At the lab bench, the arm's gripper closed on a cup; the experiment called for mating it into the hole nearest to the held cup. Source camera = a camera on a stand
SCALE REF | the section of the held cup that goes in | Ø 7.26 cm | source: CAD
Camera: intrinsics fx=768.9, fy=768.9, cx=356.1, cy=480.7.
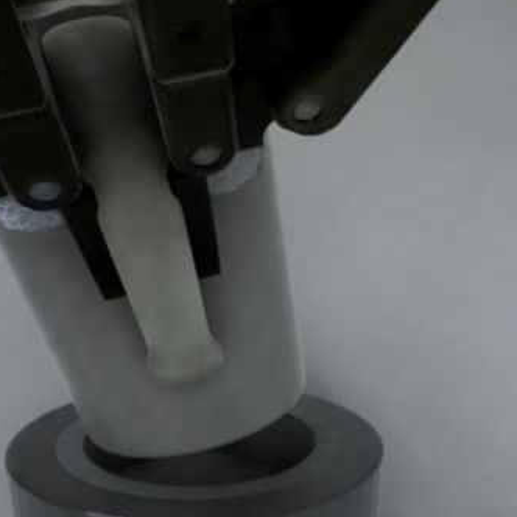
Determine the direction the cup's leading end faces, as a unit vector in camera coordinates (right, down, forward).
[0.16, 0.84, 0.53]

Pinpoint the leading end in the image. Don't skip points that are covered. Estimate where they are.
(198, 402)

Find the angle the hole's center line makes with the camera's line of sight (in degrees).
68°

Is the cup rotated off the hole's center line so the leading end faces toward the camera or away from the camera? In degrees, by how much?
away, 5°

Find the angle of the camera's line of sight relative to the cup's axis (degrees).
66°

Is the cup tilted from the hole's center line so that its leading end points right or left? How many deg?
right, 13°

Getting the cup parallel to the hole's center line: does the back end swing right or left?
right

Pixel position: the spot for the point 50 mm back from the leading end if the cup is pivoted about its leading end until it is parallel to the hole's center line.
(192, 240)

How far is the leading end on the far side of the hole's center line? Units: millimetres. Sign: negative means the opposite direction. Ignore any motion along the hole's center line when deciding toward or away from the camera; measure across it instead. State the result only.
3

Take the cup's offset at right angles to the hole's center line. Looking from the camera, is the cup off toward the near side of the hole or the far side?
Far side

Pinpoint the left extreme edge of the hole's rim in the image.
(83, 440)

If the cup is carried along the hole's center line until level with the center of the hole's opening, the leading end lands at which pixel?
(199, 434)

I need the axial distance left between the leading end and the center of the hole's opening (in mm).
11 mm

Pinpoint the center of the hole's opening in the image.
(202, 437)

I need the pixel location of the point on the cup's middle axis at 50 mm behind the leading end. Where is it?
(152, 246)
